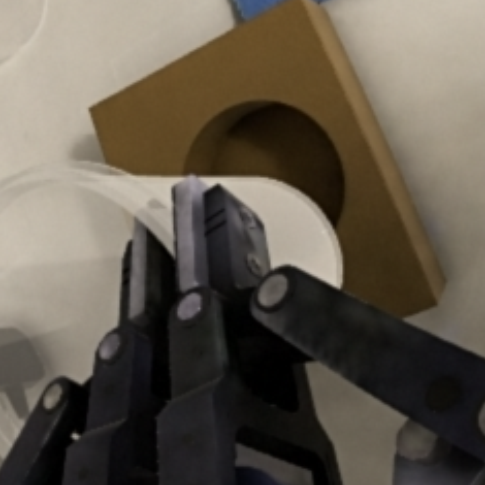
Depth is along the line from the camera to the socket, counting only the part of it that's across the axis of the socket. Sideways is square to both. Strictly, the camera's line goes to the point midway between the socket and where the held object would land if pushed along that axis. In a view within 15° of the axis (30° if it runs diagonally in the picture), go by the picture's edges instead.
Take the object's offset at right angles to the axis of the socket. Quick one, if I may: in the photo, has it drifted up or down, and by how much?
Down, 34.1 mm

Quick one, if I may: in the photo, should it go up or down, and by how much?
Up, 34.1 mm
